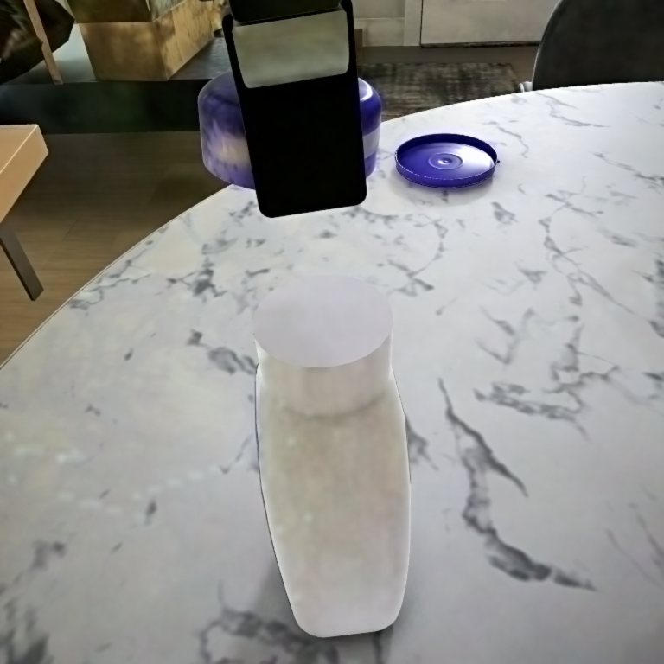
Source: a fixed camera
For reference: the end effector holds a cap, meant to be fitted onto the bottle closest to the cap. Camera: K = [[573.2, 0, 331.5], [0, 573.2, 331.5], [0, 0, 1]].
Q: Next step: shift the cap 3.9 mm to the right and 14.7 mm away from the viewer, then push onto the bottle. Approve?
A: Not yet. That move goes the wrong way. Swing the cap's top 6 deg to the left and 4 deg toward the viewer, pivoting on its bottom. Move the cap 3.9 mm to the right and 14.7 mm toward the viewer. Then guide it straight on.

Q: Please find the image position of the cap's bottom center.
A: (290, 158)

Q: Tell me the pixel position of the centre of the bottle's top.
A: (321, 316)

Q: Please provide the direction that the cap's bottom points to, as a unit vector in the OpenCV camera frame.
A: [-0.05, 0.79, 0.62]

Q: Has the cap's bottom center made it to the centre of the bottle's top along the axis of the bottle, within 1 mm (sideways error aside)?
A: no

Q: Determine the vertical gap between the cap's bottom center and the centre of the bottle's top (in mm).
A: 36.4 mm

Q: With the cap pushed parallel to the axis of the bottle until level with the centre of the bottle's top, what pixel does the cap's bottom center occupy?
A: (303, 282)
